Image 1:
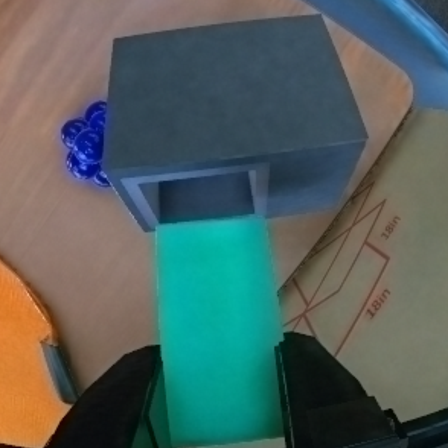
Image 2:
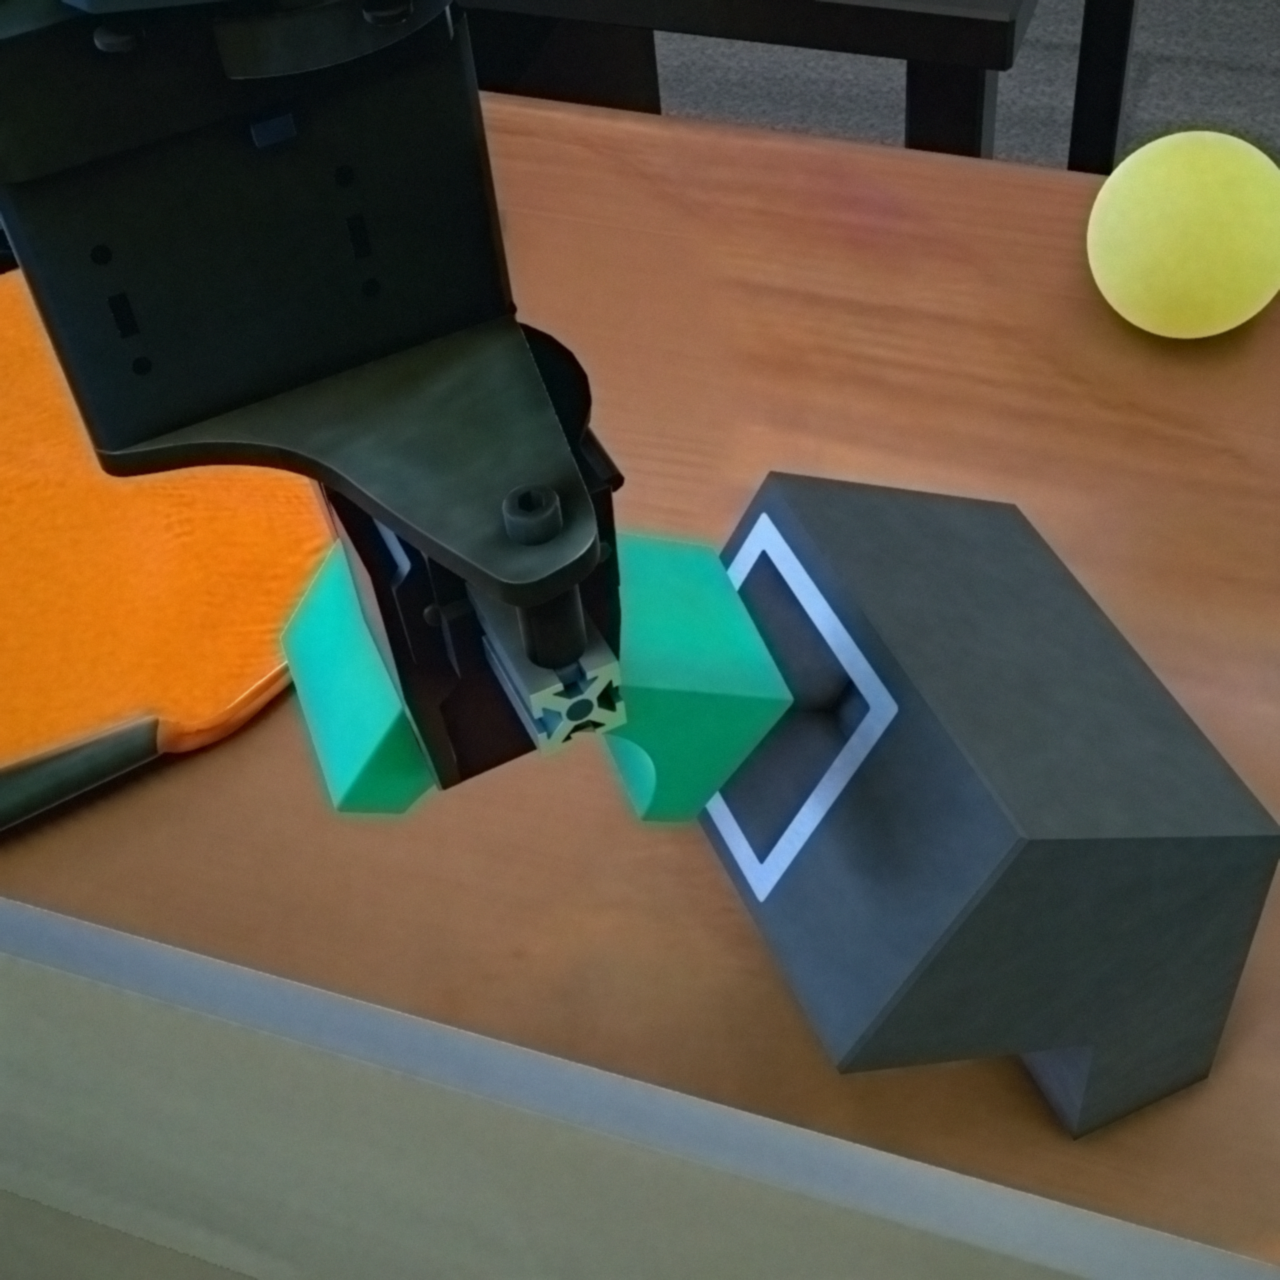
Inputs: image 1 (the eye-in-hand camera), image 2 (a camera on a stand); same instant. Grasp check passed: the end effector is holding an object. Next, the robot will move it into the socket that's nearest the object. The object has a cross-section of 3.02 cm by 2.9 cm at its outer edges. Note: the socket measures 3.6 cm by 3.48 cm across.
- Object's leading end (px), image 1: (210, 239)
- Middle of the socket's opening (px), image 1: (201, 200)
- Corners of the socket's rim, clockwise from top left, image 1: (136, 183), (255, 170), (254, 213), (159, 224)
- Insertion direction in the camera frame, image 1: [-0.09, -0.82, 0.57]
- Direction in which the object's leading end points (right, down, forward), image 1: [-0.09, -0.79, 0.61]
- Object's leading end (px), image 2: (703, 684)
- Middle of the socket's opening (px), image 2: (762, 705)
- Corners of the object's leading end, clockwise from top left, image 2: (716, 545), (797, 699), (691, 824), (620, 671)
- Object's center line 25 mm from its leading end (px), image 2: (568, 672)
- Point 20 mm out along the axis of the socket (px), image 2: (659, 701)
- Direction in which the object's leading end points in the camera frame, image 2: [0.79, 0.08, 0.61]
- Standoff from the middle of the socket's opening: 16.0 mm
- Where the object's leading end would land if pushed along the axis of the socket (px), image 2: (785, 688)
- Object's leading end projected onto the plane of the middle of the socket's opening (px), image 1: (206, 192)
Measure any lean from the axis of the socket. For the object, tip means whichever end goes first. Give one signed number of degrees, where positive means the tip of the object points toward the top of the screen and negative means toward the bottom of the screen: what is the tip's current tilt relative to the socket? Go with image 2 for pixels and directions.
-2
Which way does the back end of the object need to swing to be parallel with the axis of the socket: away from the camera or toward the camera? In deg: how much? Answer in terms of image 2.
Away, 2°
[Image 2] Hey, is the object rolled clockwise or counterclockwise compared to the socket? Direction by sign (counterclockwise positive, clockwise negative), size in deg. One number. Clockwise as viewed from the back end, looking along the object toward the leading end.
-5
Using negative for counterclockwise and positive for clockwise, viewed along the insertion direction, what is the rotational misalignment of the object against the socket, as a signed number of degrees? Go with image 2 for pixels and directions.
+5°
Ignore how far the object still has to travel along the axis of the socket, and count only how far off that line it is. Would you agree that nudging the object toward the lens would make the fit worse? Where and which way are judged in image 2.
Yes
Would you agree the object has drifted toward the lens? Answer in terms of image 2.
Yes
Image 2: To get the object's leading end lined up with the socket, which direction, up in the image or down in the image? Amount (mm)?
Down, 2.9 mm
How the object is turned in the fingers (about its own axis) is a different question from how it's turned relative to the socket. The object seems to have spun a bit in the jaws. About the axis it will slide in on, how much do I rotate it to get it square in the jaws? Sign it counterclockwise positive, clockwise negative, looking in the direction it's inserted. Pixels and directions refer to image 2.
8°
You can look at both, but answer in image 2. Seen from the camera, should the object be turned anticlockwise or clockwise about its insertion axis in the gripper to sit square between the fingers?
Anticlockwise
